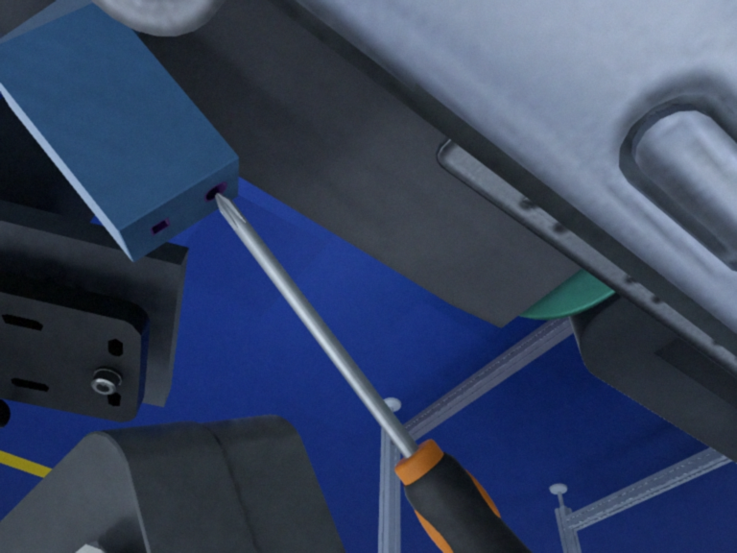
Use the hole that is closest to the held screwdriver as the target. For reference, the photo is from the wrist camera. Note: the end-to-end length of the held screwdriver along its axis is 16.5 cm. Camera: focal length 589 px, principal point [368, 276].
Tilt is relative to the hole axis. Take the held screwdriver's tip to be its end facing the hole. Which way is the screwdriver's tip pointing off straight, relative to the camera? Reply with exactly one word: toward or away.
away
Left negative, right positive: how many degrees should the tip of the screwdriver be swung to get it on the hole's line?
-2°
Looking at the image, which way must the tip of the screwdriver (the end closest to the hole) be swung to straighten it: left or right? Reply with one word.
left
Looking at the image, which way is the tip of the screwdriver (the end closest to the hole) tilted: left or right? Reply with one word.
right
